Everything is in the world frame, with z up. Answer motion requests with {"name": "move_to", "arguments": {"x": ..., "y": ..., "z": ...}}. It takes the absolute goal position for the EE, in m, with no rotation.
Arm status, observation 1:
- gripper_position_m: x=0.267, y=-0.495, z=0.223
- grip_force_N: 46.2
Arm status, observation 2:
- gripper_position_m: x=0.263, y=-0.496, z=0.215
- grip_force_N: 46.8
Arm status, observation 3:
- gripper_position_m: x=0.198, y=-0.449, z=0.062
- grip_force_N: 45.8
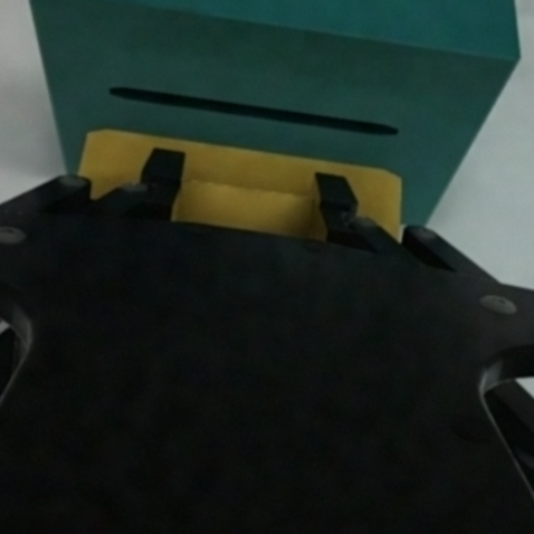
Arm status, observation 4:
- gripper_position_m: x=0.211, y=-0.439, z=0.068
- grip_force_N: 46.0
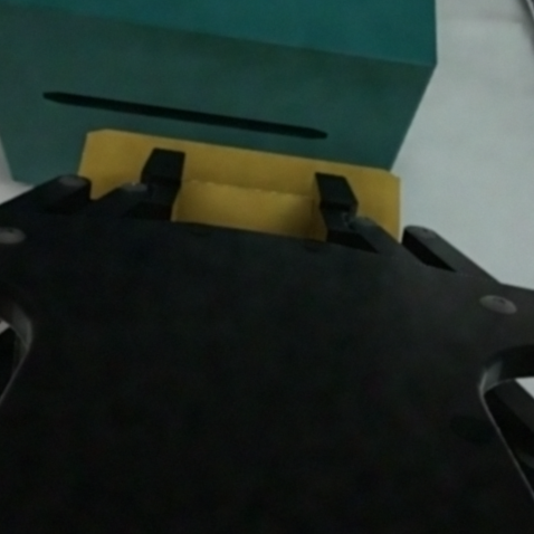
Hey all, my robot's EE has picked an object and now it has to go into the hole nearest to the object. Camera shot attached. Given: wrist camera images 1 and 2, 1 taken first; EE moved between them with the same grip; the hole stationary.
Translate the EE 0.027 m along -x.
{"name": "move_to", "arguments": {"x": 0.184, "y": -0.439, "z": 0.068}}
